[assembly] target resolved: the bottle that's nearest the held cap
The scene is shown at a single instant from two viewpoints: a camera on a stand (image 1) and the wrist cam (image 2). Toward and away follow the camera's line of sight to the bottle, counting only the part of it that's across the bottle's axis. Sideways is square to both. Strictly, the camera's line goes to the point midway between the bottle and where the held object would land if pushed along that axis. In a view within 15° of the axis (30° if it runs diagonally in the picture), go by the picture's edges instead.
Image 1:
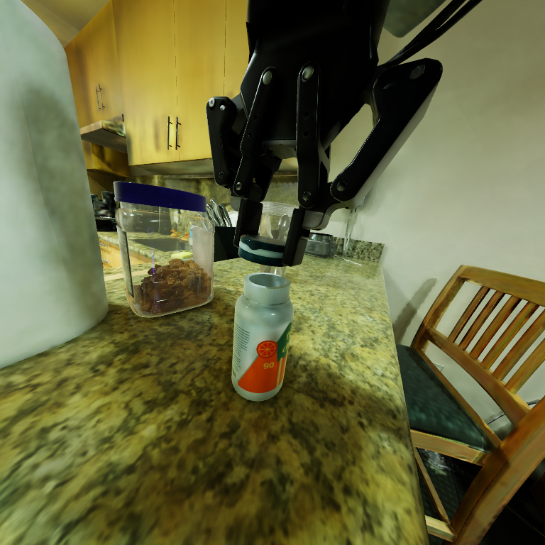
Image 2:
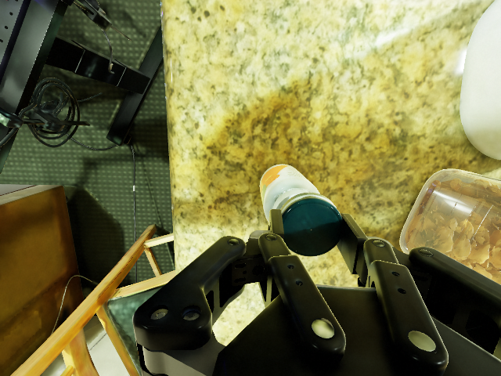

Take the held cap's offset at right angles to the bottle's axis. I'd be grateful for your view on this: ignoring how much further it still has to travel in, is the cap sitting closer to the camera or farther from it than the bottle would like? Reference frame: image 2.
closer
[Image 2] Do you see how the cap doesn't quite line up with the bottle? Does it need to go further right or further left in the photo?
It needs to go further left.
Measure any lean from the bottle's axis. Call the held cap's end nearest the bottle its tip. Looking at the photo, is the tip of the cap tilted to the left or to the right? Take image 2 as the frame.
To the right.
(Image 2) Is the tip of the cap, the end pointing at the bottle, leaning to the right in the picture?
Yes
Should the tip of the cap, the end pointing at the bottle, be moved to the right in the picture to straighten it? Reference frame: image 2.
No
